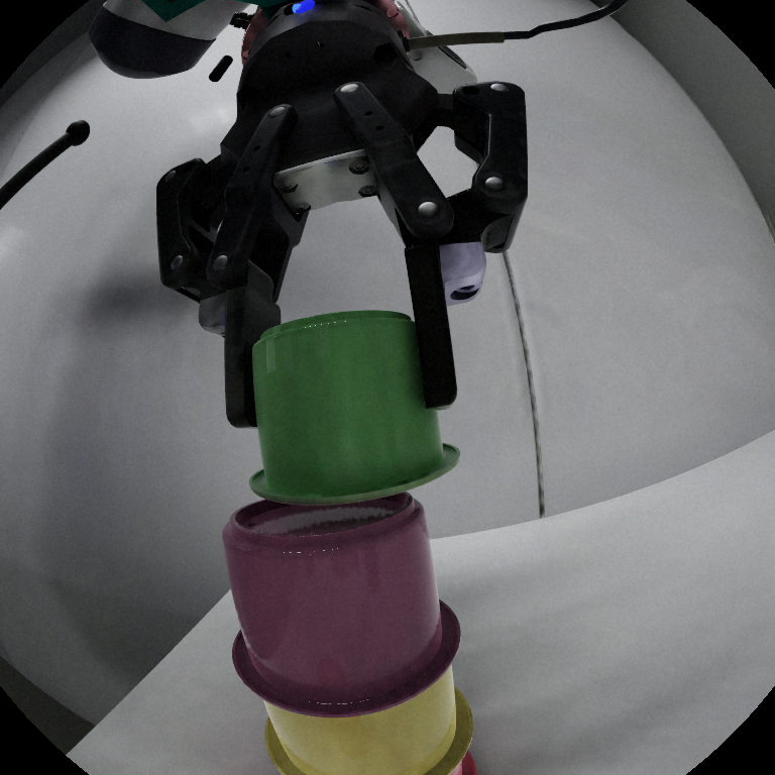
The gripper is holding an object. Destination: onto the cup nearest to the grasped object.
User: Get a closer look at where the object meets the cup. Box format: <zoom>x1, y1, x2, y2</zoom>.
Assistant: <zoom>160, 260, 580, 680</zoom>
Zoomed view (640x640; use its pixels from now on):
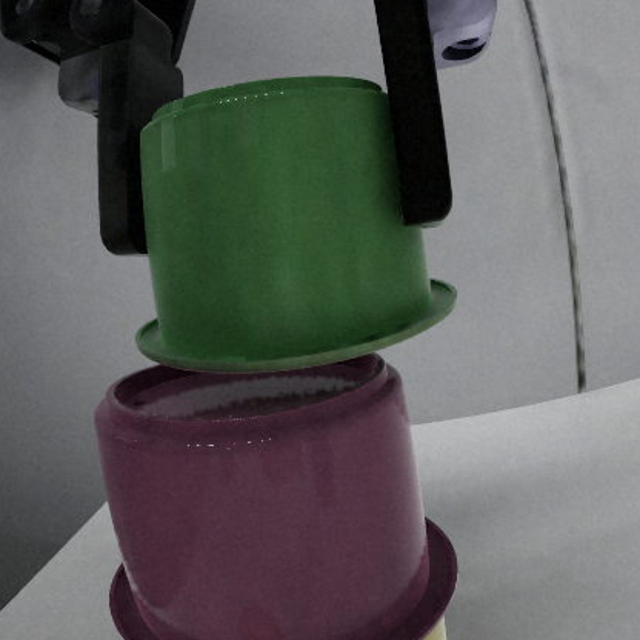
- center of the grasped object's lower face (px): [296, 320]
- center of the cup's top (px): [244, 373]
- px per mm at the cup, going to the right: 6.5
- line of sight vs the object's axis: 76.4°
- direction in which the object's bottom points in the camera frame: [0.13, 0.99, 0.01]
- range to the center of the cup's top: 8.0 cm
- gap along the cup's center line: 5.7 mm
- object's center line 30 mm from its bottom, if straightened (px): [277, 147]
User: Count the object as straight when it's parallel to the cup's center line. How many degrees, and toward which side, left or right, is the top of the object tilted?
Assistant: 2.0 degrees, left
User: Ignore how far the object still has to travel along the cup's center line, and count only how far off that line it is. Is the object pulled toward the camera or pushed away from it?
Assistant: pushed
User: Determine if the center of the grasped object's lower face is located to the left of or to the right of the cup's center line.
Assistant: right
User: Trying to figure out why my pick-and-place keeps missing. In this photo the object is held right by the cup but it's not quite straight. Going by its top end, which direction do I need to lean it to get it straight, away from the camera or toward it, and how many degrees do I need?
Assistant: Away from the camera, 5.0°
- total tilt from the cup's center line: 5.4°
